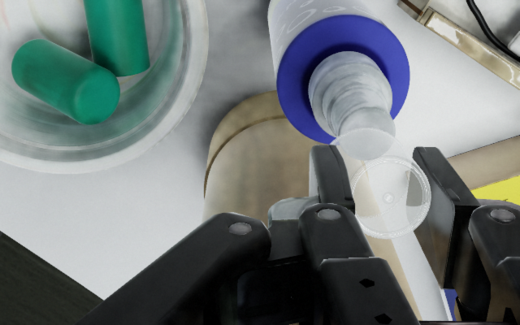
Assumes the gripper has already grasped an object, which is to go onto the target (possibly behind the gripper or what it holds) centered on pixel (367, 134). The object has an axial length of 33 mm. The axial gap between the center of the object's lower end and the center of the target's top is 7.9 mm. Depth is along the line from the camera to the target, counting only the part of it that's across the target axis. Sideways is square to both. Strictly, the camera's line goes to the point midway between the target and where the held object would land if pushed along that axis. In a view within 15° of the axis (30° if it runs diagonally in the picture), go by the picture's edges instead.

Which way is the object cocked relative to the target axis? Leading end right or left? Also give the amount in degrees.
left, 6.0°
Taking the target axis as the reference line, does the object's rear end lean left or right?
right
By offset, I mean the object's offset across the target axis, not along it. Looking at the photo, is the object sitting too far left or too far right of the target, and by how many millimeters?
Too far left, 5 mm
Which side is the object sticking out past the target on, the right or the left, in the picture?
left
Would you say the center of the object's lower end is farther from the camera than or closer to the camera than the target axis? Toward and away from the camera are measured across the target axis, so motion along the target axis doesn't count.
farther
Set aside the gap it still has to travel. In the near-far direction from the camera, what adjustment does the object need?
Move it nearer the camera.
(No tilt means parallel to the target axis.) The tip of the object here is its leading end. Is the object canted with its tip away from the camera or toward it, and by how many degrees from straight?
Tip away from the camera, 13.8°
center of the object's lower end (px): [364, 173]
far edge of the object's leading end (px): [383, 214]
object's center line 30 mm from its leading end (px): [386, 195]
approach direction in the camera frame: [-0.01, -0.41, 0.91]
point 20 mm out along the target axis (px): [379, 162]
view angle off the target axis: 24.1°
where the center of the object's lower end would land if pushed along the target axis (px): [360, 162]
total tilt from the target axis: 15.0°
